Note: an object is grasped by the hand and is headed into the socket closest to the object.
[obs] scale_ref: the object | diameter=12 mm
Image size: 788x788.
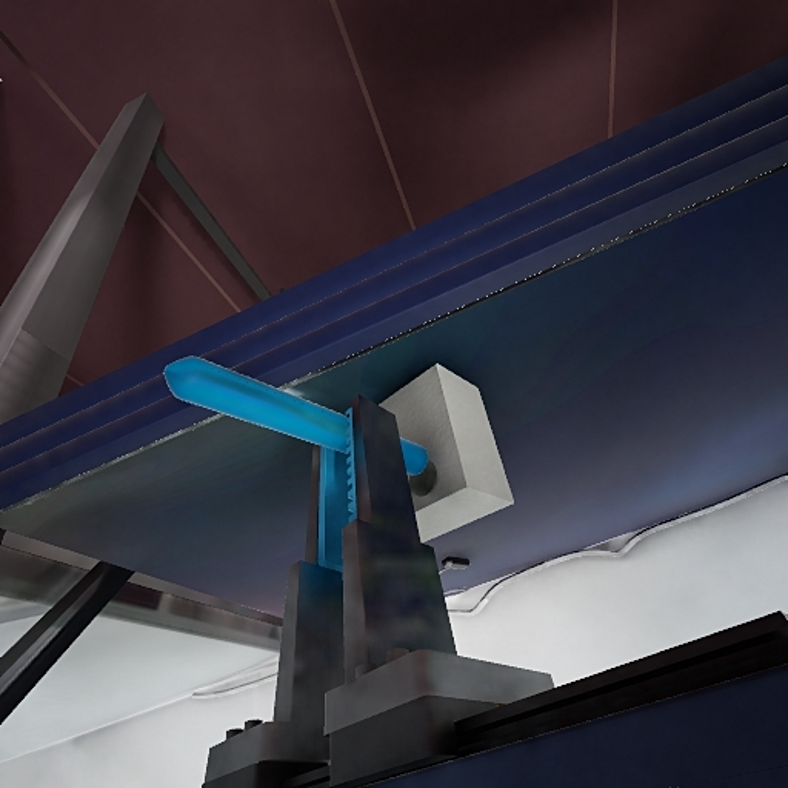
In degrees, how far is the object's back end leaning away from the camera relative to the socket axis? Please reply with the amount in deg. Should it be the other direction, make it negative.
0
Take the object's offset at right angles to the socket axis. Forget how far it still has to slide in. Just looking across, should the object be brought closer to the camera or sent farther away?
closer
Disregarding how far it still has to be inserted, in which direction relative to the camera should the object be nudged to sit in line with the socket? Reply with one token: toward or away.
toward
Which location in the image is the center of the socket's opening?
(422, 477)
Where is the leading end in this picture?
(416, 460)
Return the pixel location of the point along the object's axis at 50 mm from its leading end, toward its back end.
(312, 422)
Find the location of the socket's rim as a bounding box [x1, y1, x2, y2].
[408, 459, 436, 496]
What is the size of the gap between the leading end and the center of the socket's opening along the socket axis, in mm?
1.6 mm
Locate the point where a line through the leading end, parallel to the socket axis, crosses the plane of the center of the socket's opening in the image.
(419, 461)
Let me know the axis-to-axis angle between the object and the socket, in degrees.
0°
